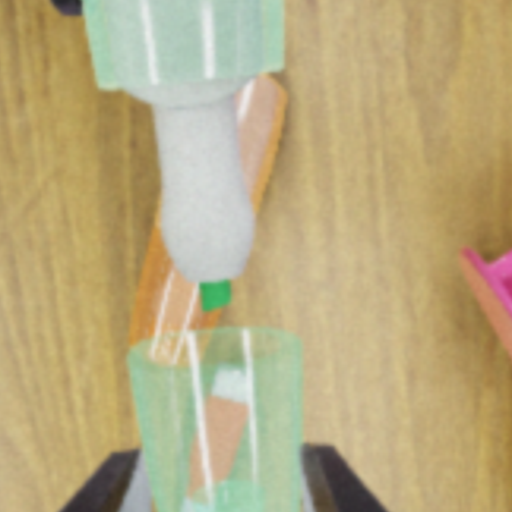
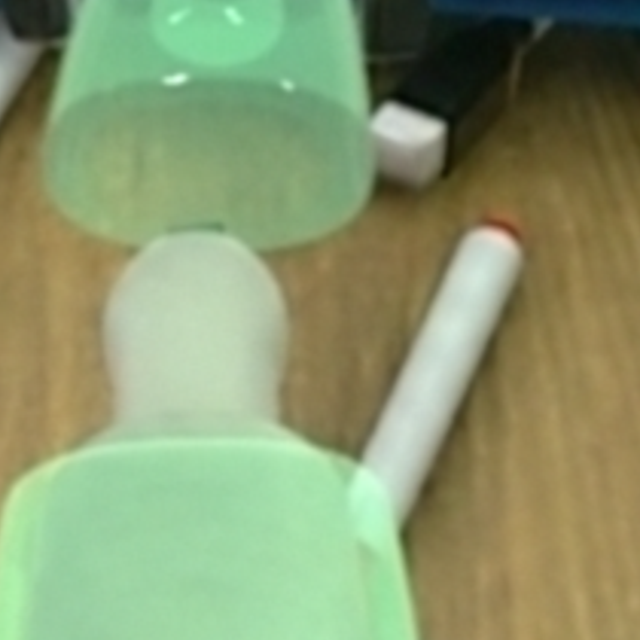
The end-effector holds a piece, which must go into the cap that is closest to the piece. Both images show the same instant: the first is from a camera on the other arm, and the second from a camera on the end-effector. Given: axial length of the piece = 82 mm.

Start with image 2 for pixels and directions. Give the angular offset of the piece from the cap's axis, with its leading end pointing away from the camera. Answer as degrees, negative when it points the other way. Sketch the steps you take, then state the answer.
If it were straight, the piece would be seen about 31° from end-on
It's seen about 35° from end-on
Its back end leans 35 - 31 = 4° away from the camera, so its leading end points toward the camera
Answer: -4

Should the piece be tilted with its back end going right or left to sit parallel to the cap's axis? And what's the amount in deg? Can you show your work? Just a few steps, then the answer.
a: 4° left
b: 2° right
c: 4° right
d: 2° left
Leading end at [196, 224]
30 mm back along its center line: [196, 489]
If it were straight, that would be at [179, 464]
The difference has a component of 18.1 px right
At about 15.39 px/mm, that's 18.1 / 15.39 = 1.2 mm
Its back end leans asin(1.2 / 30) = 2° that way, so its leading end points left
Answer: d

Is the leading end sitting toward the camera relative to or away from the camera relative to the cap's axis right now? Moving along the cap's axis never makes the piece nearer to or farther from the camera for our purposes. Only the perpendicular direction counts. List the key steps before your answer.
Image 2: leading end at [196, 224], cap at [207, 168]
Image 1: leading end at [217, 311], cap at [214, 348]
Let g be the gap along the axis, d the offset away from image 2's camera, and s the offset to the right in image 2
s ≈ -0.6 mm
In image 2 it looks 4.2 mm out along the axis: 0.49 g + 0.87 d = 4.2
In image 1 it looks 5.2 mm out along the axis: 0.91 g + 0.41 d + 0.05 s = 5.2
Solving: g = 4.8 mm, d = 2.1 mm
Answer: Away

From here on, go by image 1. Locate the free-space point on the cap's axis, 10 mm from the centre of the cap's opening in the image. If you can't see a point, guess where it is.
[208, 282]

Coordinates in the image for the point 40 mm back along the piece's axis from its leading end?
[186, 29]

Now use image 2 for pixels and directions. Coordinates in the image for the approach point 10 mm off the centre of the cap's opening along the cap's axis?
[203, 237]

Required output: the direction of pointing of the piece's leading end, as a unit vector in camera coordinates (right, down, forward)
[-0.01, -0.68, 0.73]

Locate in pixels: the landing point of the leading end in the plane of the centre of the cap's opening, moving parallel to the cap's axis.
[198, 191]

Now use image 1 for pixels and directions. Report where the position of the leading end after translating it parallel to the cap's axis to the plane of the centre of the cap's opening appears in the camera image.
[219, 342]

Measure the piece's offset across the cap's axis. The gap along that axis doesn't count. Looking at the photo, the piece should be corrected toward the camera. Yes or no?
Yes

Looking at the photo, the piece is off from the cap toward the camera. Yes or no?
No
